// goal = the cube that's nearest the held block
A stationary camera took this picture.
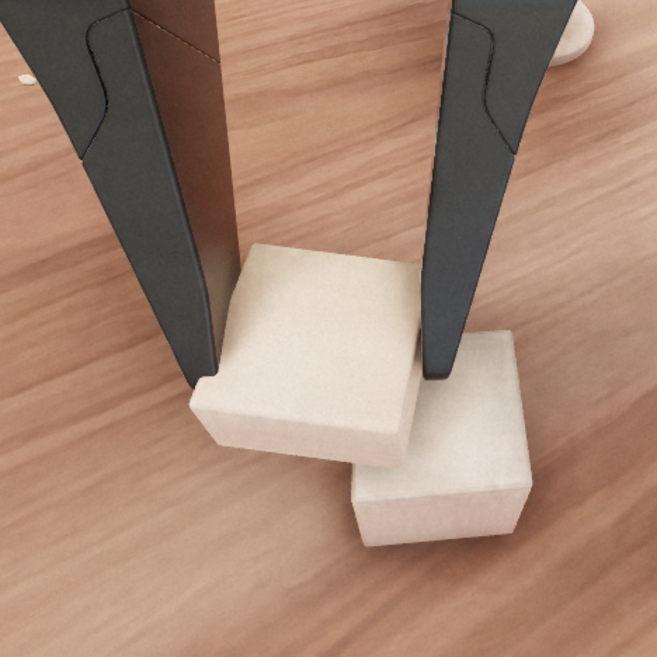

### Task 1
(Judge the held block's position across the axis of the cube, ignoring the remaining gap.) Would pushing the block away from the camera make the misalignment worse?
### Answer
Yes

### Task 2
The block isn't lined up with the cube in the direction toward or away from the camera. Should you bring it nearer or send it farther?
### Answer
Nearer

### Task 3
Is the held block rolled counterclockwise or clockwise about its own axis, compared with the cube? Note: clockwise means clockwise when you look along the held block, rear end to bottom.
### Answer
Clockwise

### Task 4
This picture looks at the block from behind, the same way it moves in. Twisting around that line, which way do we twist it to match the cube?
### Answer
Counterclockwise.

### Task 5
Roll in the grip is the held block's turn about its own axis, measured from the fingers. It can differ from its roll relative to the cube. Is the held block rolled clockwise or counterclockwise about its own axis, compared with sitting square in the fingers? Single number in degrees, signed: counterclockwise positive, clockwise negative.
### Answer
-11
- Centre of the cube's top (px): (438, 407)
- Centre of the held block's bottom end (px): (332, 374)
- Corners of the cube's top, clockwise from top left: (354, 336), (513, 327), (534, 486), (350, 502)
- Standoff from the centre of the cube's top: 3.8 mm
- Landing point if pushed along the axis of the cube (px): (335, 384)
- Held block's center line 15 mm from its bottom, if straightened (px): (320, 328)
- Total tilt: 1 degree
